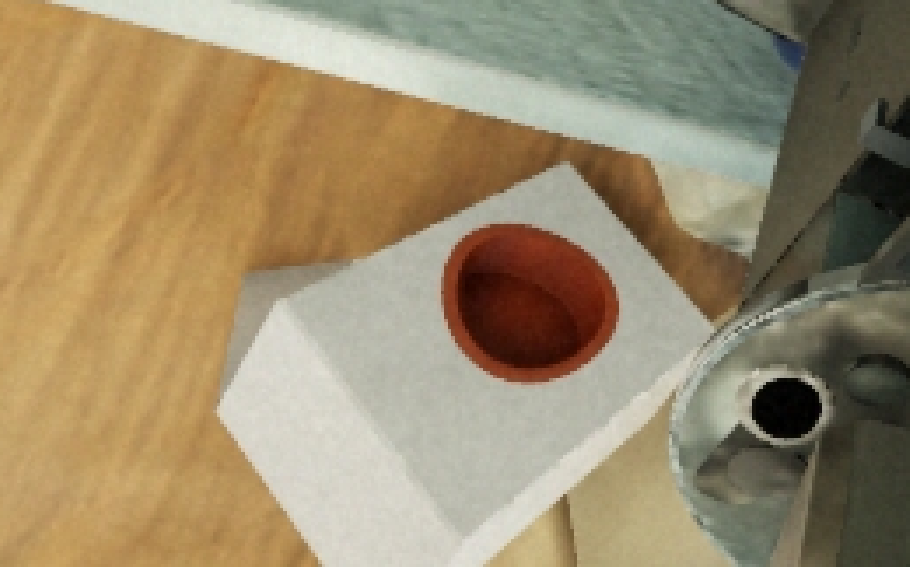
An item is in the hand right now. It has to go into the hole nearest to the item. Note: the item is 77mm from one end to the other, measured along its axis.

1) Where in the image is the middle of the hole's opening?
(532,298)

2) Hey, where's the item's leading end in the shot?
(798,69)

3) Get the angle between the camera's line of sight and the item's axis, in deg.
64

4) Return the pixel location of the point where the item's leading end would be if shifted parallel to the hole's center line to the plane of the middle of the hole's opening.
(584,361)

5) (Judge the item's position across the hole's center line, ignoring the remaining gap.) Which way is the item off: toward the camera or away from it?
Toward the camera, 5 mm.
